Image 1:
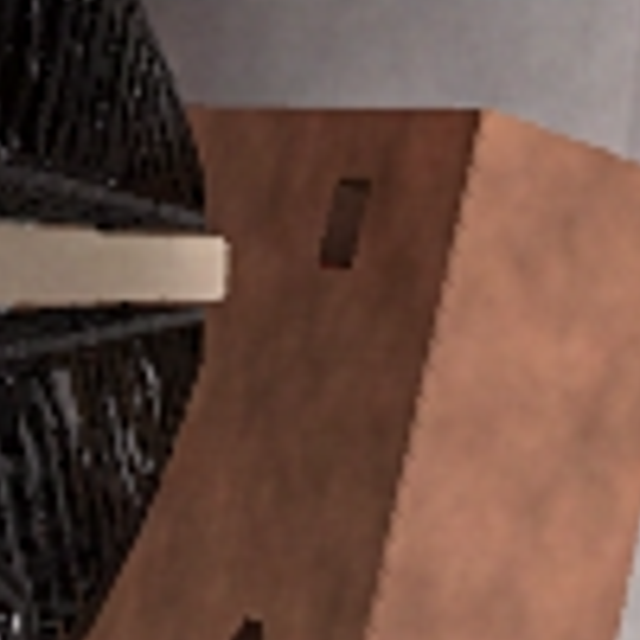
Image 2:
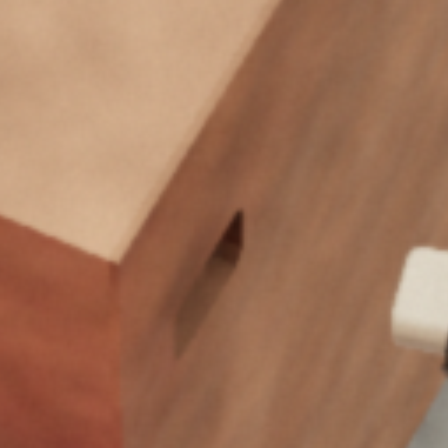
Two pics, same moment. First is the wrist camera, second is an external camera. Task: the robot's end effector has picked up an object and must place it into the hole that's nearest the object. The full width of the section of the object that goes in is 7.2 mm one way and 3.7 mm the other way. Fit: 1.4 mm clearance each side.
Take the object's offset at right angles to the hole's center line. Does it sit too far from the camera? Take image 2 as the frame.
Yes.
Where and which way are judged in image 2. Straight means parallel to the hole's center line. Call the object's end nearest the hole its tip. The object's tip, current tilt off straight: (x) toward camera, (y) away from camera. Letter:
x
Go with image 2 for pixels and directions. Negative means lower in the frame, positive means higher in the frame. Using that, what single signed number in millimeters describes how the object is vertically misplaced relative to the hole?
+4.3 mm
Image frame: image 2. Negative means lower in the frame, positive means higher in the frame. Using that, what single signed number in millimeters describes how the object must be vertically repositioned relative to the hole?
-4.3 mm
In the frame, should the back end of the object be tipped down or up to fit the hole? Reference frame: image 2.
down
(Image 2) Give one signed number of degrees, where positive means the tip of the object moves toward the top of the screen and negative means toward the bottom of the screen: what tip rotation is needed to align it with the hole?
11
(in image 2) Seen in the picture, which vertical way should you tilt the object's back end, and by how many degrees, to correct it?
Down, 11°
